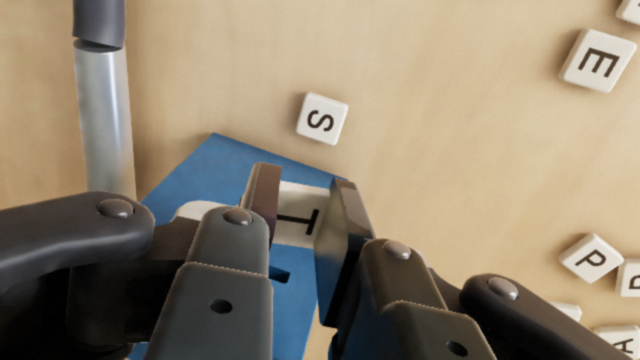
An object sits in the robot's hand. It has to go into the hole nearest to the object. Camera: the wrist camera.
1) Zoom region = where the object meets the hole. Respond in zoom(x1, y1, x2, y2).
zoom(140, 140, 360, 360)
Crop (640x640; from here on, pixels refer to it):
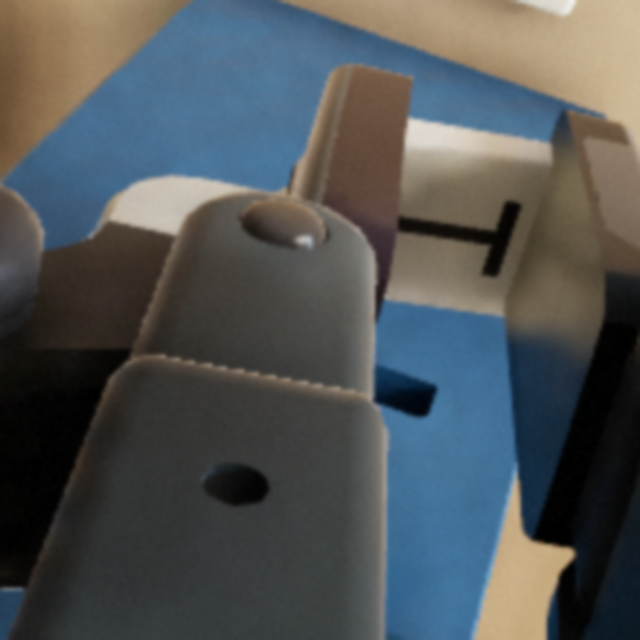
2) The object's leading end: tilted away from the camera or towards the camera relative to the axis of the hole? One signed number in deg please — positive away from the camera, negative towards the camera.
0
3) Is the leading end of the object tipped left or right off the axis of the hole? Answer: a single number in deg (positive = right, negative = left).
+1
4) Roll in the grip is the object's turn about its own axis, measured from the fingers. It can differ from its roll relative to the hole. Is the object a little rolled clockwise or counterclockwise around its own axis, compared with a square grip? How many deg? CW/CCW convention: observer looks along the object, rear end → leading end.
counterclockwise, 7°
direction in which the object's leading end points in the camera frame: [-0.27, 0.83, 0.49]
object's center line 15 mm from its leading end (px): [464, 174]
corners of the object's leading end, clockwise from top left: [333, 269], [514, 295], [519, 323], [333, 297]
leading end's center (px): [426, 296]
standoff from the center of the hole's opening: 16 mm
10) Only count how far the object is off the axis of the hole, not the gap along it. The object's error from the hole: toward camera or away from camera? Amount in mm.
Toward camera, 4 mm.
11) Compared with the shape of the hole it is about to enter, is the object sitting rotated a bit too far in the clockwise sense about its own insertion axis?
No
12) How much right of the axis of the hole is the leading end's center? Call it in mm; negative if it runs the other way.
+6
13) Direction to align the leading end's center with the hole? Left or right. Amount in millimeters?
left, 6 mm
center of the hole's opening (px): [343, 371]
